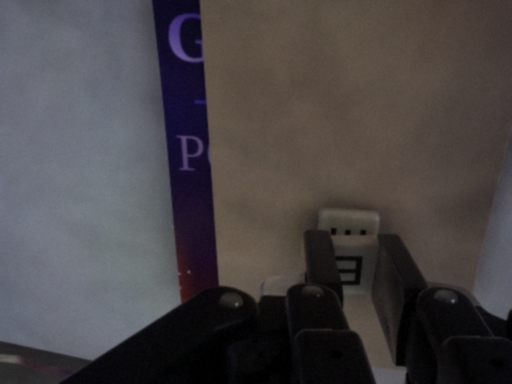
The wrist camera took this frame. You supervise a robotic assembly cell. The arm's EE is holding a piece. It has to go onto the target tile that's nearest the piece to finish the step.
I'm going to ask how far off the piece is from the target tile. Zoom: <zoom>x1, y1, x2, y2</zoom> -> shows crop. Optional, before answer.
<zoom>260, 180, 400, 320</zoom>
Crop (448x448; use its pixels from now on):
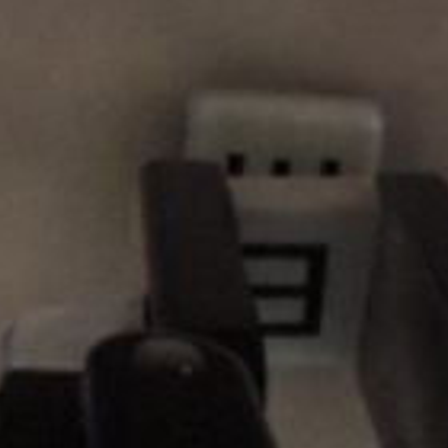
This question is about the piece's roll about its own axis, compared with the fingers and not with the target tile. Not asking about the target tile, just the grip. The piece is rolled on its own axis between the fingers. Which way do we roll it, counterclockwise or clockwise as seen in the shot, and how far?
Clockwise, 2.8°
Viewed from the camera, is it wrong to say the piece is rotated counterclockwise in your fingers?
No
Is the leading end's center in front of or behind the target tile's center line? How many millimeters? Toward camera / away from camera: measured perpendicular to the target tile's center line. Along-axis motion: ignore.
0 mm
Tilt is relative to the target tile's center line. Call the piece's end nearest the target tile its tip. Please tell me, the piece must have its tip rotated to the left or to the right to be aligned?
To the right.
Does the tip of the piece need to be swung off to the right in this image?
Yes.
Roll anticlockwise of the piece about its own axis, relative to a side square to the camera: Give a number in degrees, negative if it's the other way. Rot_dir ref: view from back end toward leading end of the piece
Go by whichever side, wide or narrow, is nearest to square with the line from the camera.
-11.9
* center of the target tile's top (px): (279, 191)
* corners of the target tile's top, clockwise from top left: (187, 105), (384, 119), (367, 275), (181, 259)
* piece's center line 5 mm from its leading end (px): (281, 289)
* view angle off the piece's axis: 38.6°
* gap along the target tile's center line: 11 mm
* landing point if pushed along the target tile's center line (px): (278, 188)
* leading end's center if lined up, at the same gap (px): (276, 259)
